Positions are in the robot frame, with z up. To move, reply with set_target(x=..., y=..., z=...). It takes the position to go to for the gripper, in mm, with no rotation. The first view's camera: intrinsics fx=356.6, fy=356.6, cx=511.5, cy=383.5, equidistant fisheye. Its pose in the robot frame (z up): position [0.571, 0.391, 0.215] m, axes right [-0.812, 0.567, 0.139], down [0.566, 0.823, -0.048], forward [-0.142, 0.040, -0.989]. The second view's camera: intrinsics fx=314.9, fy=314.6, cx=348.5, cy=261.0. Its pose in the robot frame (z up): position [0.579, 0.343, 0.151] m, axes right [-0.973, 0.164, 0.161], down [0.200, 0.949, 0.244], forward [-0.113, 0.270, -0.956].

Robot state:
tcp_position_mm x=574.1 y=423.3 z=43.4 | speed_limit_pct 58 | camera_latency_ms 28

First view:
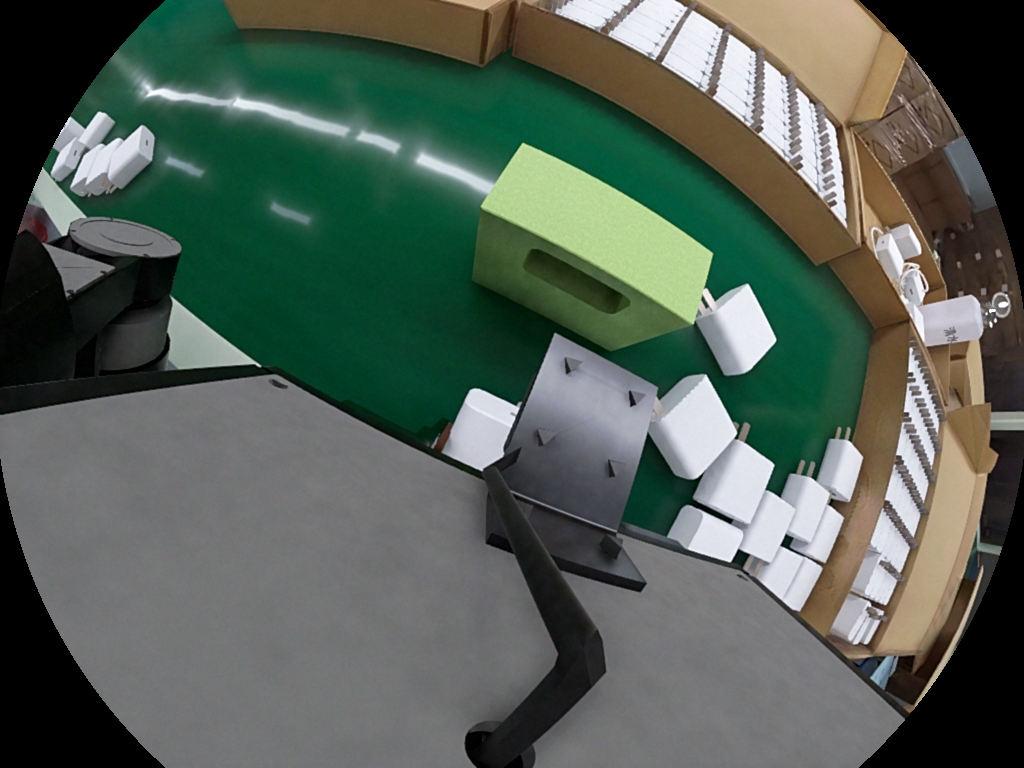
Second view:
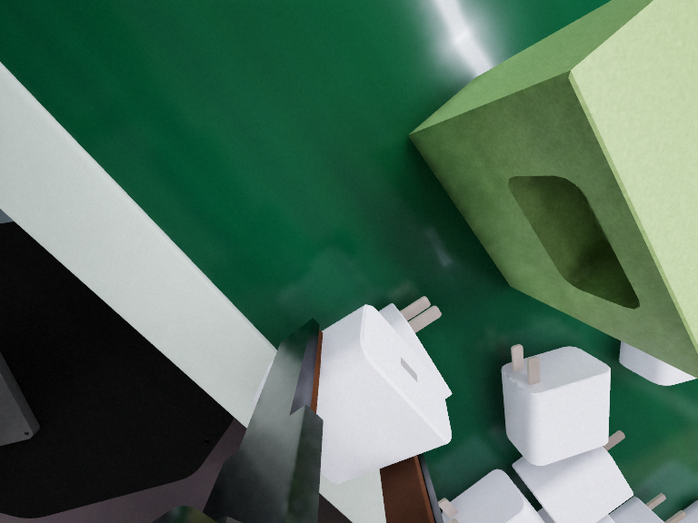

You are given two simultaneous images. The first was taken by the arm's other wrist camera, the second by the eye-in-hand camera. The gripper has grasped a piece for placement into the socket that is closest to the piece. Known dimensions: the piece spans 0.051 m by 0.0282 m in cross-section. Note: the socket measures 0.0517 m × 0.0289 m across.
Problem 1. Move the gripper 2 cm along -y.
set_target(x=574.1, y=403.3, z=43.4)
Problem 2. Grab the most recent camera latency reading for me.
28 ms
